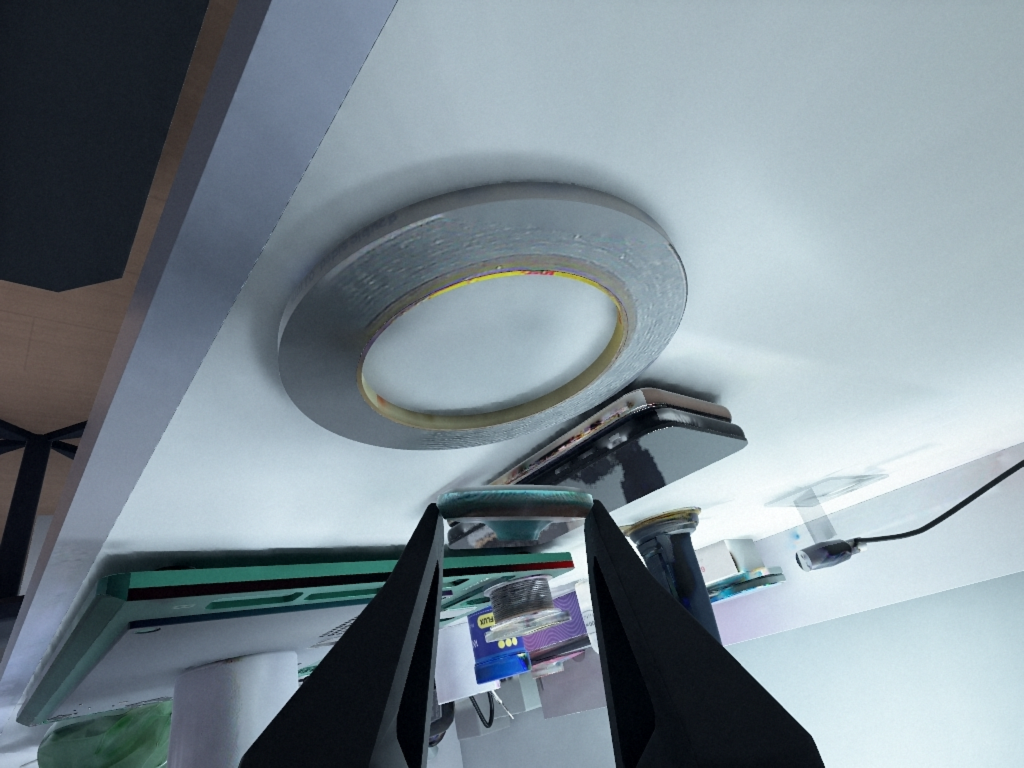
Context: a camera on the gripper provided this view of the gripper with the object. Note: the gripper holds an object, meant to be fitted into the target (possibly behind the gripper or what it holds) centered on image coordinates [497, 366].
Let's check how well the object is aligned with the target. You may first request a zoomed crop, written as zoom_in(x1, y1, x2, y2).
zoom_in(310, 160, 730, 580)
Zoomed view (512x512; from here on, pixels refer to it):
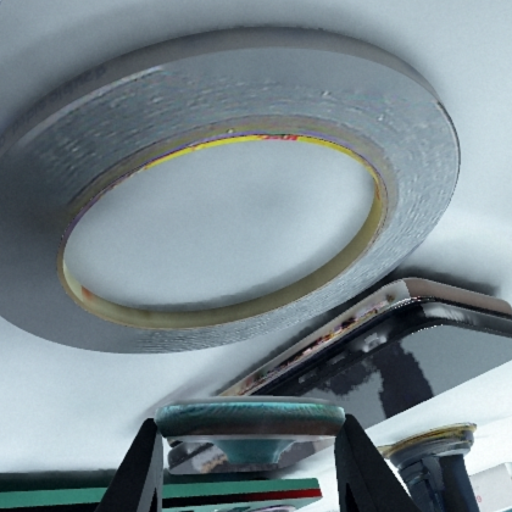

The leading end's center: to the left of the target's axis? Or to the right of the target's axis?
left

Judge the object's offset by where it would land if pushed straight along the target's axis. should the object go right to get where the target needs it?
yes

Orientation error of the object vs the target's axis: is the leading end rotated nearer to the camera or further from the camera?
nearer

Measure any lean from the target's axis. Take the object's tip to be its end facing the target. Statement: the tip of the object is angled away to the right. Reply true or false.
true

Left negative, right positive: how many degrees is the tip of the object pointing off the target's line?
14°

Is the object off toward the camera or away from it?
away

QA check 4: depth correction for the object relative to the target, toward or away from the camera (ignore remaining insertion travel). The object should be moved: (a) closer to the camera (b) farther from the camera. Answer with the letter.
a

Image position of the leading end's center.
(249, 401)

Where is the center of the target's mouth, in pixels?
(228, 252)

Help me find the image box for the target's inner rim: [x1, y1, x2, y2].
[63, 140, 382, 328]

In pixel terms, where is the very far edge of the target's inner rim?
(244, 319)

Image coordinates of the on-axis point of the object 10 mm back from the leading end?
(249, 446)

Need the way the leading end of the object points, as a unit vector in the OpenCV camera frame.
[-0.01, -0.96, 0.28]

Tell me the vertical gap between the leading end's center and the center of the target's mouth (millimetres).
35.2 mm

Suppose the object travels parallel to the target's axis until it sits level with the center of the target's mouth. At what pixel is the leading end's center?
(217, 273)

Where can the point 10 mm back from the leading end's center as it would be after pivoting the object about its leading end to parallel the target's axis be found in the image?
(260, 443)

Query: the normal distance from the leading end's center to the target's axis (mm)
9.9 mm
